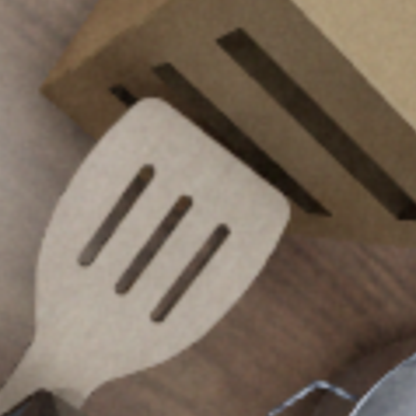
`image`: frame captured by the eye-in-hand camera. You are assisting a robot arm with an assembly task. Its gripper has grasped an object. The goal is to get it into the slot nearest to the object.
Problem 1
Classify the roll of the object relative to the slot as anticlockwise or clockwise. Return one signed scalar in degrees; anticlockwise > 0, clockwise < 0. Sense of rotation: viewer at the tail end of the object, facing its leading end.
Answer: 13

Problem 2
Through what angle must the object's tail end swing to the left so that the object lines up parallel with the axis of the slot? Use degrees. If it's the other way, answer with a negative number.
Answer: 0

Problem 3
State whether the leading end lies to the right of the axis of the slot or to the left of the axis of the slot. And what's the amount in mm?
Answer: 3.3 mm left

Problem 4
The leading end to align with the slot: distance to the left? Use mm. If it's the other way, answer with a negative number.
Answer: -3.3

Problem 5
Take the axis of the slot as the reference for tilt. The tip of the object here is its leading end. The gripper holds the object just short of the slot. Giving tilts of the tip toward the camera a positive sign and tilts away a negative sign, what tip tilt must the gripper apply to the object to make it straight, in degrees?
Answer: -7°

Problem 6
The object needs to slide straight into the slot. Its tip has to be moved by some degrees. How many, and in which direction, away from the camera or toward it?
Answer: 7 degrees, away from the camera.

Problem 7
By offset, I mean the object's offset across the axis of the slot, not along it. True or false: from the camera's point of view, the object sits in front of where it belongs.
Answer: False

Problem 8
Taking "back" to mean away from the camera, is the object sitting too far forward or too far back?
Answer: too far back
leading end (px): (221,147)
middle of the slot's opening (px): (243,144)
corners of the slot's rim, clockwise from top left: (150,69), (167,61), (333,215), (307,214)
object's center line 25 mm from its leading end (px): (145,249)
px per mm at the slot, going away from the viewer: 1.8
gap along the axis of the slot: 1.1 mm
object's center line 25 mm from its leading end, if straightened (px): (146,248)
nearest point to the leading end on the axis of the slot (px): (240,149)
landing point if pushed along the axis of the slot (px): (224,142)
